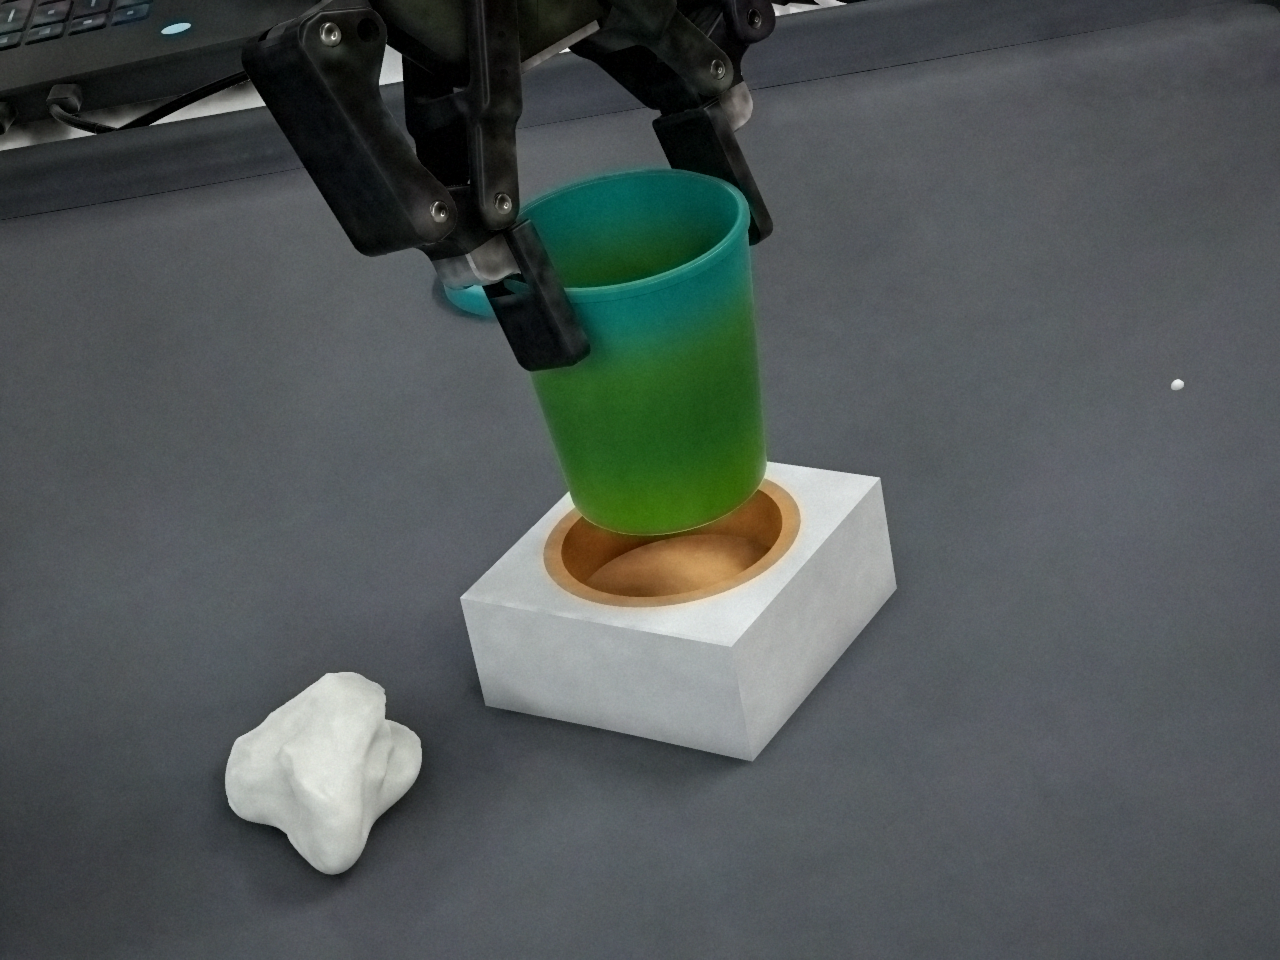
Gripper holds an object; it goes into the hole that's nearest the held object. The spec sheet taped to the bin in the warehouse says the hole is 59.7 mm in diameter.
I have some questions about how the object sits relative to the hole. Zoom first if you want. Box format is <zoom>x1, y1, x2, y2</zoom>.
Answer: <zoom>370, 80, 930, 640</zoom>
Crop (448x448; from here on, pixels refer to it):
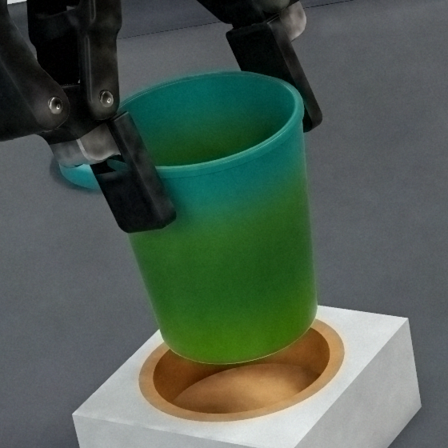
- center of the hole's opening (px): (241,364)
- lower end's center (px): (240,323)
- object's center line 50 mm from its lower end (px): (213,191)
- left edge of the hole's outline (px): (153,381)
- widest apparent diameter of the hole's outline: 179 px
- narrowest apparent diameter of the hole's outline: 91 px
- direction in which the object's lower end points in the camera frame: [0.18, 0.84, 0.51]
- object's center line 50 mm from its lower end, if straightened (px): (214,189)
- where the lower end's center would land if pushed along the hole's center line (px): (248,364)
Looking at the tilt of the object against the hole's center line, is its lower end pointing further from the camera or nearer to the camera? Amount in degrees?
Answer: further, 1°
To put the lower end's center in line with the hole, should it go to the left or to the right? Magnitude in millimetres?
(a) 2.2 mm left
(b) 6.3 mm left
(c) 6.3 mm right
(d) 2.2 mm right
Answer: a
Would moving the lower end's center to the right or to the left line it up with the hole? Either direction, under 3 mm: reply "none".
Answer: none
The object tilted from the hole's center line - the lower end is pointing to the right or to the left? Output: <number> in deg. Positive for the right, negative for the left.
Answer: 1
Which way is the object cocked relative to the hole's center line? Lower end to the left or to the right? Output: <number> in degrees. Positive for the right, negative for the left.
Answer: 1
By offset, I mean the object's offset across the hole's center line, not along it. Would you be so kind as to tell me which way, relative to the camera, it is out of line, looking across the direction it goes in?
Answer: Toward the camera
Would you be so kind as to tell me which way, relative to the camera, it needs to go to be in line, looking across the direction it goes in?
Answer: Away from the camera
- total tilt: 1°
